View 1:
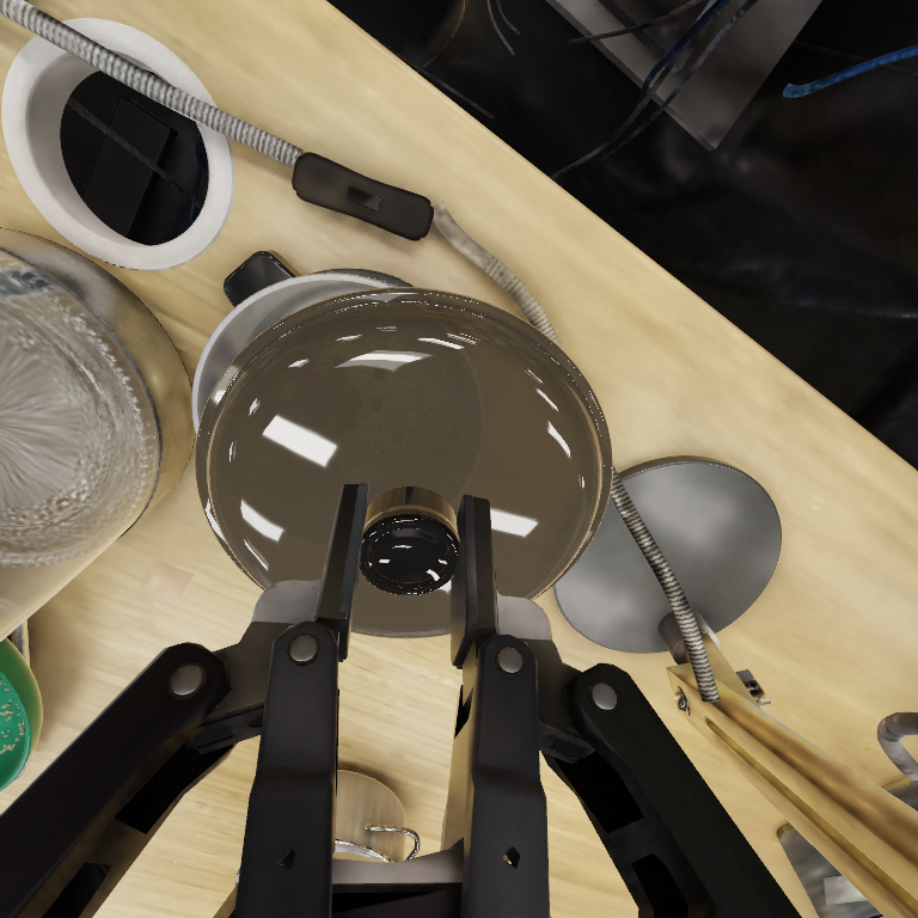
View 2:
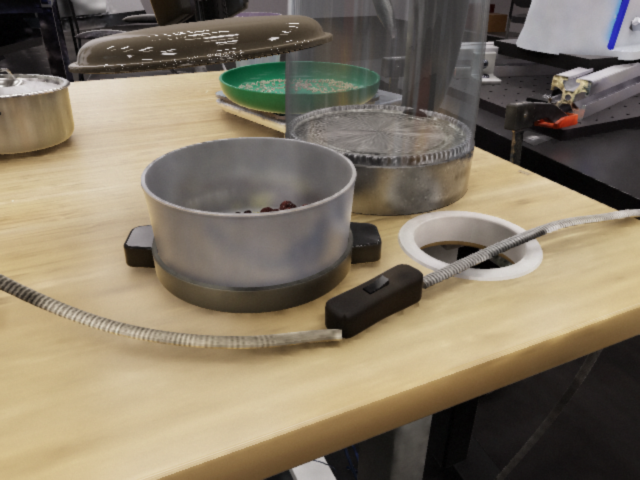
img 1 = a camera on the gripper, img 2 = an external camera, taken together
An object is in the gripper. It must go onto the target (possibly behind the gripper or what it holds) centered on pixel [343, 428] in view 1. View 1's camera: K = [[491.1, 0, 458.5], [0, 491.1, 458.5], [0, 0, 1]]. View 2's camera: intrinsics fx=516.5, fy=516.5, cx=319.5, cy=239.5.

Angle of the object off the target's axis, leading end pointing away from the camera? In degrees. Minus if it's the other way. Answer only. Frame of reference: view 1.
-7
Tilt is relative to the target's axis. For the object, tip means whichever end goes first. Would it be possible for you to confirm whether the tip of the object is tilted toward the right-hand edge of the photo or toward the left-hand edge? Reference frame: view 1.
It is tilted toward the left-hand edge.
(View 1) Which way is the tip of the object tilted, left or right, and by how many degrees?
Left, 2 degrees
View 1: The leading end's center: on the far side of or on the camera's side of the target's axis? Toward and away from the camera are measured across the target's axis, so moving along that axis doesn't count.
camera's side
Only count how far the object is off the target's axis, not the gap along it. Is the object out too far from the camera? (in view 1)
No
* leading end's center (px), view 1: [411, 494]
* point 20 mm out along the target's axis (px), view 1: [335, 446]
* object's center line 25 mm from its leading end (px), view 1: [409, 549]
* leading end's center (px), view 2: [206, 54]
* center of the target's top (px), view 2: [250, 168]
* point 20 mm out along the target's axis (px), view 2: [248, 135]
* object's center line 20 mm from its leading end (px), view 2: [197, 8]
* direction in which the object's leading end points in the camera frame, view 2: [0.10, 0.90, 0.42]
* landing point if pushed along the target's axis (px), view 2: [218, 186]
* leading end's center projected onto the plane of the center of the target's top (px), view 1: [414, 420]
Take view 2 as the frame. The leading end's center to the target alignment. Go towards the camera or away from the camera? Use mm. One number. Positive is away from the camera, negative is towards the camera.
24.6
